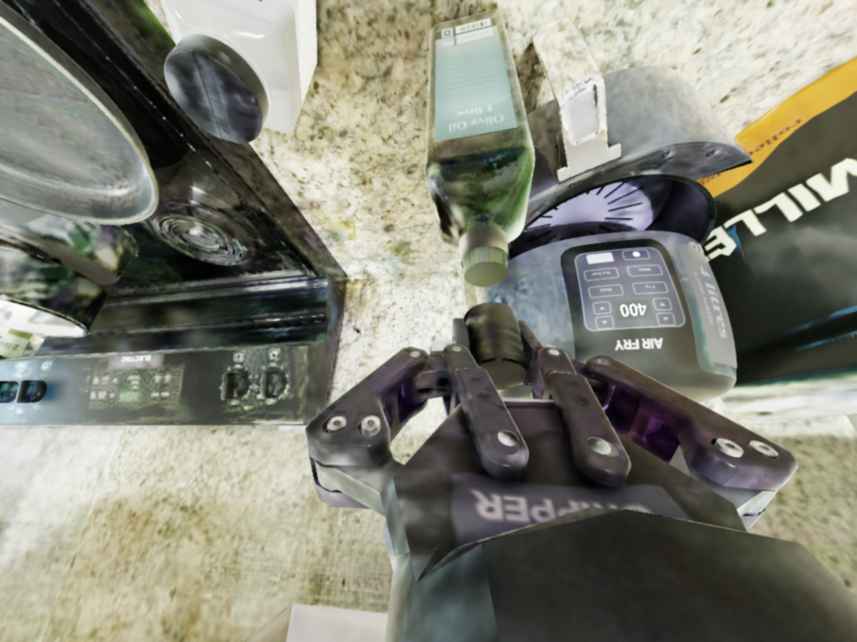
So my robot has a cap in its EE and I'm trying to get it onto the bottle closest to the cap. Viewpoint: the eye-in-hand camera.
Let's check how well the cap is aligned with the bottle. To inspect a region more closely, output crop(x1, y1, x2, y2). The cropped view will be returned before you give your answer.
crop(410, 240, 600, 430)
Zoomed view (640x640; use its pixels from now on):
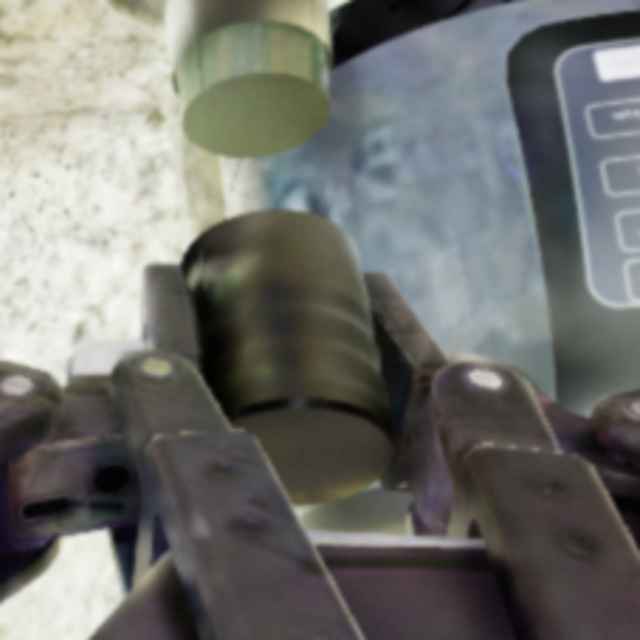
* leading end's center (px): (267, 271)
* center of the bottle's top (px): (255, 118)
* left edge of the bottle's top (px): (181, 127)
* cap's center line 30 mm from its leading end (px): (285, 418)
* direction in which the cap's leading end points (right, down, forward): [0.05, -0.75, 0.66]
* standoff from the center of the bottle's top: 31.8 mm
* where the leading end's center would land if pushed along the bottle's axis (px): (254, 120)
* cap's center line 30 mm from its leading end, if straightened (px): (282, 439)

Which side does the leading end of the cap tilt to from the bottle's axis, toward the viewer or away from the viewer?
away

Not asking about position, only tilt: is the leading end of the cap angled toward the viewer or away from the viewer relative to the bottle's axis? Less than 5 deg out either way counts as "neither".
away

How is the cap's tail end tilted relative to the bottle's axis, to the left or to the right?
right

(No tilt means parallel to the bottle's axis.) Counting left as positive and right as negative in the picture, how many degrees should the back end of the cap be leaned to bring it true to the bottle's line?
2°

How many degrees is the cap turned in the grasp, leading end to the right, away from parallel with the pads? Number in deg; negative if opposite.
0

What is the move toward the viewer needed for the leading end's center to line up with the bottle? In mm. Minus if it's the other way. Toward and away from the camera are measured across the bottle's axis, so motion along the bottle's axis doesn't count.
0.7
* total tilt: 15 deg
